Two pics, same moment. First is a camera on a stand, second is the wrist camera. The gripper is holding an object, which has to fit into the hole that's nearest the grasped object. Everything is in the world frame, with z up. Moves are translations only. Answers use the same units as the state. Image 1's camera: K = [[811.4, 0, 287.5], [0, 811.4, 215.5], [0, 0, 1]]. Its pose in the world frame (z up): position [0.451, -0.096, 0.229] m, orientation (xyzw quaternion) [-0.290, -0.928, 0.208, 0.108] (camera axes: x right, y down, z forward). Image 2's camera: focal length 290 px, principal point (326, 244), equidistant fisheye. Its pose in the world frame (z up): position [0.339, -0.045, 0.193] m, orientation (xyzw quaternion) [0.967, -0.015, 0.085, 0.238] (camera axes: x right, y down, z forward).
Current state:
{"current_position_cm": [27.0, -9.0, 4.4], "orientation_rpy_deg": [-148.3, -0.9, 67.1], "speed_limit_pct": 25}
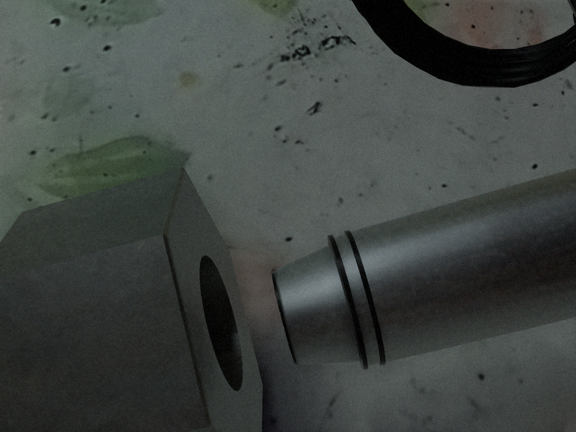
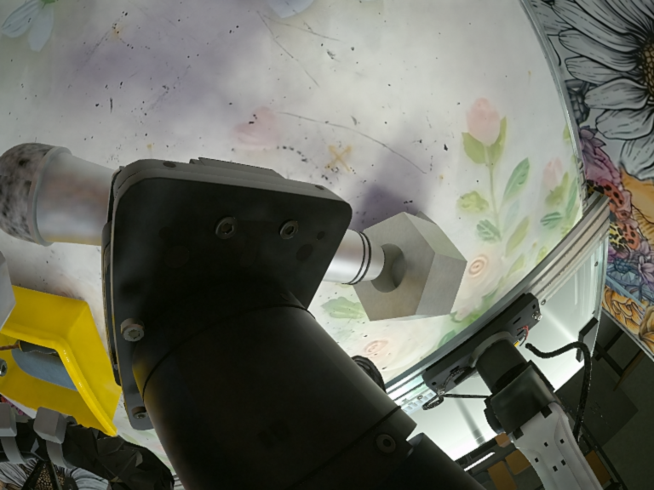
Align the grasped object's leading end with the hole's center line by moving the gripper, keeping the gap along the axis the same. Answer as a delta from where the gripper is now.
[-0.2, -0.3, -0.1]
